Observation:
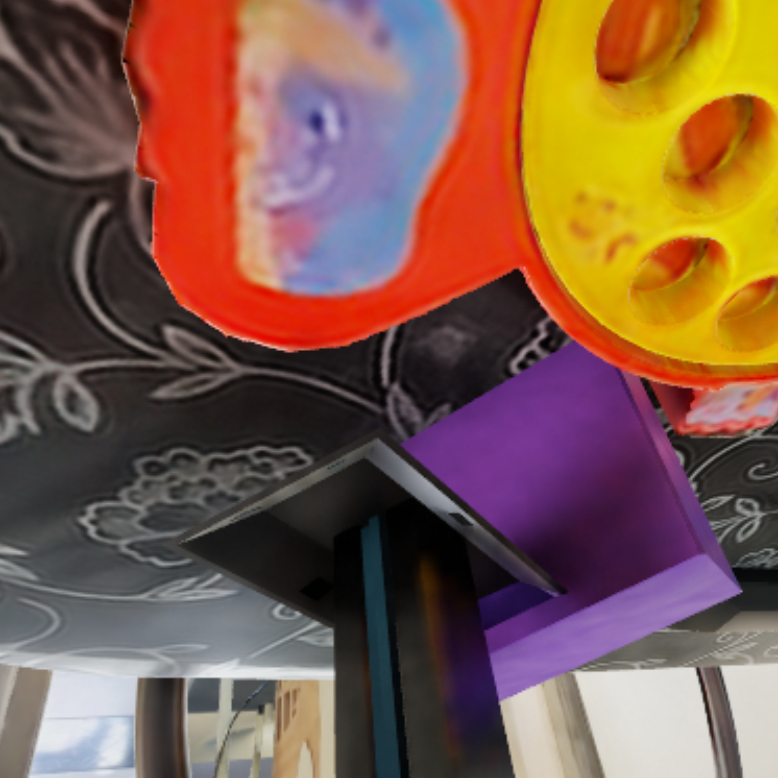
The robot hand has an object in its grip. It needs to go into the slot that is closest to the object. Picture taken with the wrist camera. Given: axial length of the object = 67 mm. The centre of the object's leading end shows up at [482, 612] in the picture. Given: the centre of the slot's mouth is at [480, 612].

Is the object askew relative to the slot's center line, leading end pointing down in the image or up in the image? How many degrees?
Down, 4°
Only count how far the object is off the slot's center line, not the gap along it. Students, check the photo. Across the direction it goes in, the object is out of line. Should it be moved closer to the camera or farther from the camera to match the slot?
Farther
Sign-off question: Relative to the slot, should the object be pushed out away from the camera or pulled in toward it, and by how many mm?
Out away from the camera, 1.6 mm
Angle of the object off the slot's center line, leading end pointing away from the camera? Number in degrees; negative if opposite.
1
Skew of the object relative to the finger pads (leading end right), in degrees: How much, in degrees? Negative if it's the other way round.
0
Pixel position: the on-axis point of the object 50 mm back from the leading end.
[337, 514]
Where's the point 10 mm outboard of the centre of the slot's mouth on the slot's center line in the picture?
[454, 599]
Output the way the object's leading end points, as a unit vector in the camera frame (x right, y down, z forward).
[0.46, 0.56, 0.69]
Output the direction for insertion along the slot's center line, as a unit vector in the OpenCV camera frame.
[0.51, 0.50, 0.70]
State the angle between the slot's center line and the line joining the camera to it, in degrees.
37°
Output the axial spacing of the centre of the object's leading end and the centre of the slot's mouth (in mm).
1.6 mm
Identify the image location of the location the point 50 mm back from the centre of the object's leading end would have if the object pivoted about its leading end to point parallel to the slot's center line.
[321, 533]
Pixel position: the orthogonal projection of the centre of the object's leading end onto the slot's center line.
[476, 610]
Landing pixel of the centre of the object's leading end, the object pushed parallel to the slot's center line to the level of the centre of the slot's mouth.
[485, 614]
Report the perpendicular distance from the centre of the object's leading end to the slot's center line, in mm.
1.6 mm
